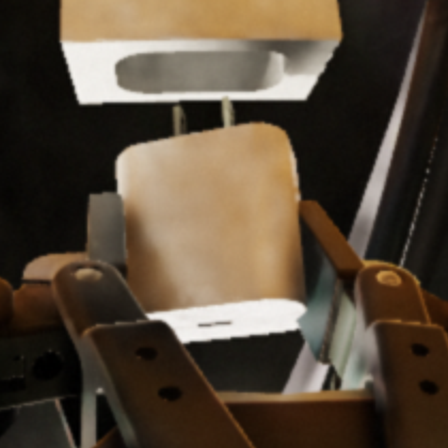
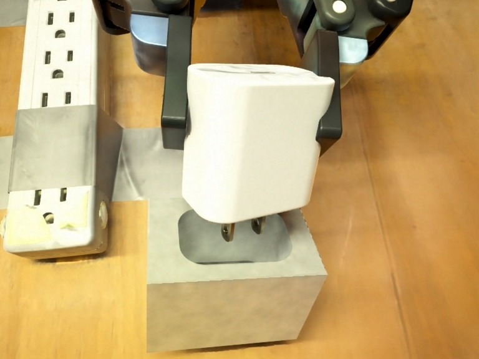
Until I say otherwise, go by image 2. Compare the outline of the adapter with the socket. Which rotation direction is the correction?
Clockwise
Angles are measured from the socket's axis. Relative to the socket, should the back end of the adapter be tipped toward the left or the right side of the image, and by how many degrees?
Toward the right side, 5 degrees
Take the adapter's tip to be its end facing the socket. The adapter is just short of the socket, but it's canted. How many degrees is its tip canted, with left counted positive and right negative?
-5°
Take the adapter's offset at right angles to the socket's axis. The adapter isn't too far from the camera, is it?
No, it isn't.
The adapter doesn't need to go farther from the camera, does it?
Yes, it does.
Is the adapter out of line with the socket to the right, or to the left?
right
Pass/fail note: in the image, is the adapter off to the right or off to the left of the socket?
Off to the right
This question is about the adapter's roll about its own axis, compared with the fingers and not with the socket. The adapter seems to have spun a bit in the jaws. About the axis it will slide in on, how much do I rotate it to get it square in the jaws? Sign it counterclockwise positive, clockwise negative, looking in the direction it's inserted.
-25°
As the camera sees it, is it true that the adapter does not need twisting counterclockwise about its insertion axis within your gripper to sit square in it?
Yes
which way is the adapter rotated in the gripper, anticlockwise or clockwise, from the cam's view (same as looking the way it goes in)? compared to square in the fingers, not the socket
anticlockwise
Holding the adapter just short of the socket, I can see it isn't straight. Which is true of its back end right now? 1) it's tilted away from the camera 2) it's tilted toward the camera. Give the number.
1
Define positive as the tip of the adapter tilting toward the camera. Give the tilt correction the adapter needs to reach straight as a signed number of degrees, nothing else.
-13
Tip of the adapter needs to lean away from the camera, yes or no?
Yes
